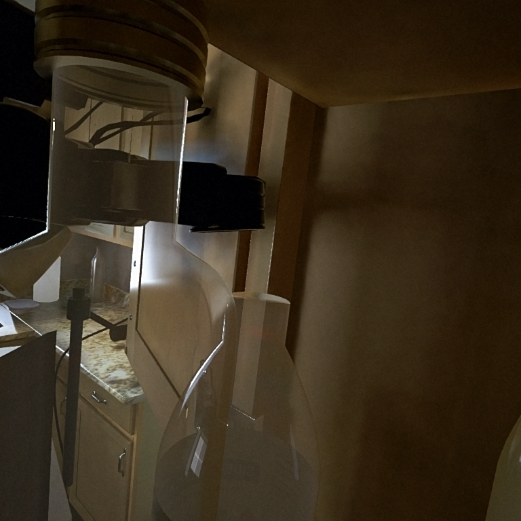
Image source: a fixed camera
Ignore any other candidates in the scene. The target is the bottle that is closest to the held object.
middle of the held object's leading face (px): (228, 231)
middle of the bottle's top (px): (258, 299)
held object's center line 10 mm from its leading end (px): (226, 205)
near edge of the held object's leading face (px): (225, 230)
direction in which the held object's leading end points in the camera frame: [0.04, 1.00, 0.07]
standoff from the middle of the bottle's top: 24.8 mm
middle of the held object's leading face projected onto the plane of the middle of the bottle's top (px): (221, 292)
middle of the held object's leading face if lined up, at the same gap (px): (265, 236)
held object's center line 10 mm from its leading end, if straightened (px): (230, 205)
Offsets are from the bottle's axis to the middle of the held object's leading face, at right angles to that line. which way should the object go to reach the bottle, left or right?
right
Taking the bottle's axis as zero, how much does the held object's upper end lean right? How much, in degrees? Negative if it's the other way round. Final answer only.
-9
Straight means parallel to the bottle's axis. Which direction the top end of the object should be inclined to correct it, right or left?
It should be inclined to the right.
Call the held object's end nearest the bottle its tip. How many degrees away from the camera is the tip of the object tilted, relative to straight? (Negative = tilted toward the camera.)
-4°
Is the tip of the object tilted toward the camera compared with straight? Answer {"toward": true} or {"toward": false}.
{"toward": true}
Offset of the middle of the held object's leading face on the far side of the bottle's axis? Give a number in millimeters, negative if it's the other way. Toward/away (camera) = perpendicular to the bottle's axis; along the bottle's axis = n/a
4.6
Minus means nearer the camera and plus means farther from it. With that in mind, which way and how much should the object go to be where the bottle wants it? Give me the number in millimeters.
-4.6 mm
